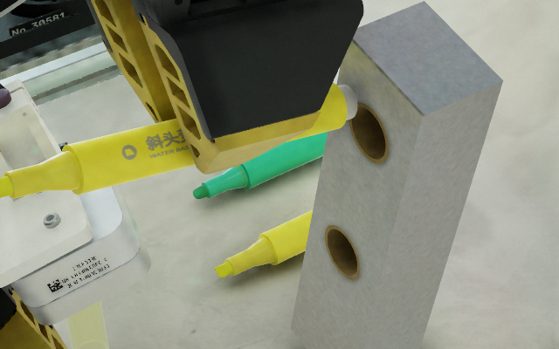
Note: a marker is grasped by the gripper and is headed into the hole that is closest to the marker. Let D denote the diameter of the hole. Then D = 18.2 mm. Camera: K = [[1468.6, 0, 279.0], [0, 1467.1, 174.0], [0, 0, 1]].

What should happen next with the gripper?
Tilt the marker's tail end 8° down in the image and 4° away from the camera, pivoting on its leading end. Shift the marker 12.0 mm down in the image. Then slide it straight in.
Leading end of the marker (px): (348, 101)
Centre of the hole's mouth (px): (368, 133)
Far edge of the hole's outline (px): (355, 138)
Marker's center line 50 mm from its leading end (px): (214, 134)
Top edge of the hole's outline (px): (357, 107)
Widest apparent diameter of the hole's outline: 56 px
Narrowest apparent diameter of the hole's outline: 27 px
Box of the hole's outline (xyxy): [351, 107, 385, 159]
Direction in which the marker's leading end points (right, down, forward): [0.84, -0.23, 0.49]
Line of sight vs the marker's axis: 58°
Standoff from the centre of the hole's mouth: 2.1 mm
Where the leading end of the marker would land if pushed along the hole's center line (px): (353, 99)
